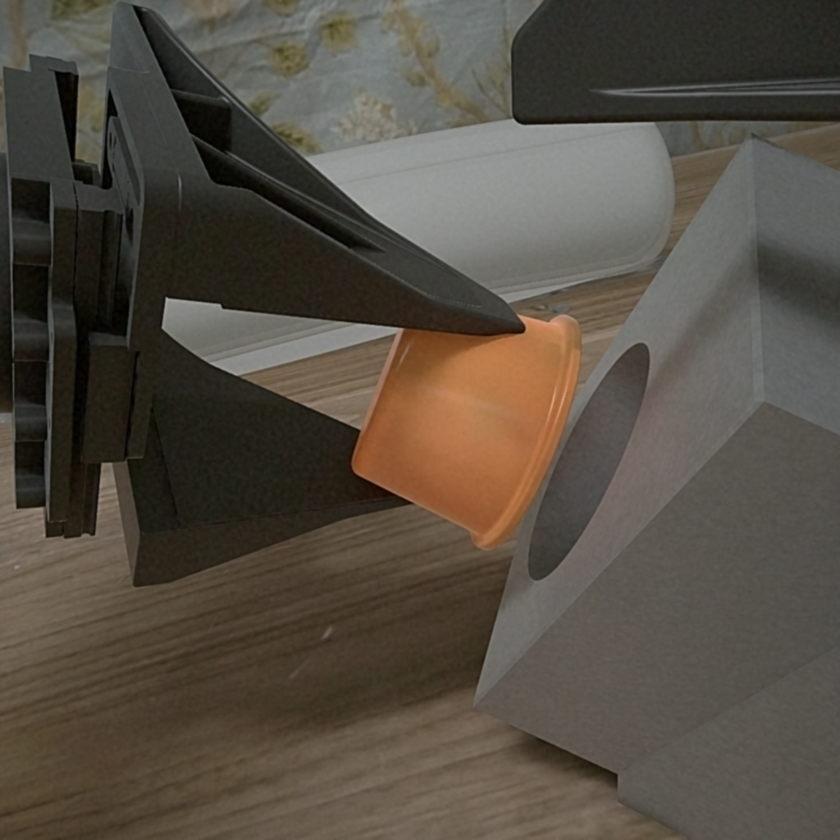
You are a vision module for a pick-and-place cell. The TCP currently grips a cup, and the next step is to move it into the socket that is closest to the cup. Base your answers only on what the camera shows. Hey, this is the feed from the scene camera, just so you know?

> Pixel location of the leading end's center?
[524, 433]
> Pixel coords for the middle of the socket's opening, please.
[583, 460]
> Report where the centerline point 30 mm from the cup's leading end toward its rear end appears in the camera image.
[414, 391]
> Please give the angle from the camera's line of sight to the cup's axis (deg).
76 degrees
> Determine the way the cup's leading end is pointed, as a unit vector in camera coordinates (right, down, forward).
[0.93, 0.34, 0.10]
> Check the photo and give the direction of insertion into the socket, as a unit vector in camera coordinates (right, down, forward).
[0.91, 0.41, -0.02]
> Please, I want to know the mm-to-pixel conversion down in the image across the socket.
3.9
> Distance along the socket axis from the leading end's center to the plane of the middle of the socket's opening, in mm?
16.4 mm
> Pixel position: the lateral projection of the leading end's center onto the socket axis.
[524, 433]
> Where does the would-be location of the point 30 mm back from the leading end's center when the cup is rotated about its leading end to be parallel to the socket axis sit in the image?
[417, 384]
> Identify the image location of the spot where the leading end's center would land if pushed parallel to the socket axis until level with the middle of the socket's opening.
[583, 459]
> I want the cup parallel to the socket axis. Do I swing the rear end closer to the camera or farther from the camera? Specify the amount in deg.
Farther, 7 degrees
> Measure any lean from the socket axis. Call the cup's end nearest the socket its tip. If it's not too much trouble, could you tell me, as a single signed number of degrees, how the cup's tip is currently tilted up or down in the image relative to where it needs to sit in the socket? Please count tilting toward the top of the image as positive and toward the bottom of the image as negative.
+4°
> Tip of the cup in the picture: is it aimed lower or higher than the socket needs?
higher
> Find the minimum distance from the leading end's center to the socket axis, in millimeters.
0.3 mm
